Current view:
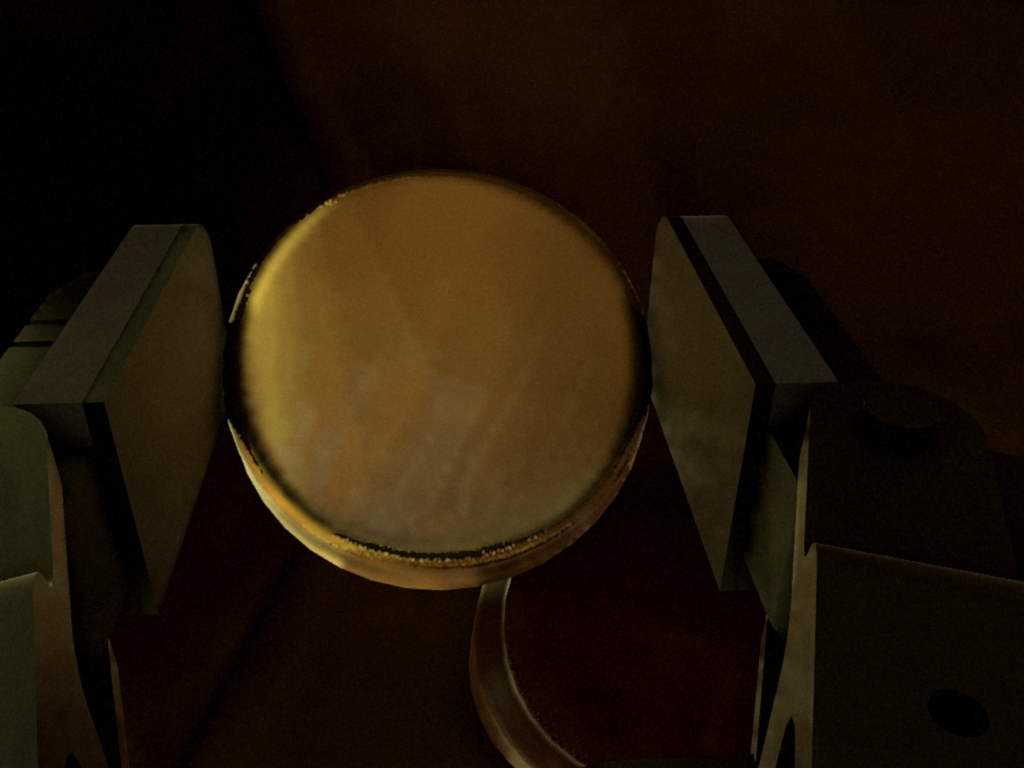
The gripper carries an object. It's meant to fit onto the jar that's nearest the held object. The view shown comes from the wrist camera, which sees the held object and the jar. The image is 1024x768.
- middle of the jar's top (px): (668, 614)
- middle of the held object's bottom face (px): (441, 382)
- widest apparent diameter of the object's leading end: 413 px
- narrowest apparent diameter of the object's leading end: 385 px
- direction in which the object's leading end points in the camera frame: [-0.05, 0.34, 0.94]
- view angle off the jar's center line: 14.7°

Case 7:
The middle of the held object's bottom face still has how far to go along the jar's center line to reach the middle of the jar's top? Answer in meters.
Unclear when looking along the axis: about 0.0140 to 0.0280 m. A side view would settle it.
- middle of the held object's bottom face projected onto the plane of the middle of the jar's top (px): (442, 429)
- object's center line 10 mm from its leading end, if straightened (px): (440, 351)
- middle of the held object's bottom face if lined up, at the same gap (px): (701, 592)

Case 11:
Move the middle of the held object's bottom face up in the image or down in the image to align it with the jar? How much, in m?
down, 0.0255 m

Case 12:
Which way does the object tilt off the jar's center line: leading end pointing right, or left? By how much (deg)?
right, 0.4°
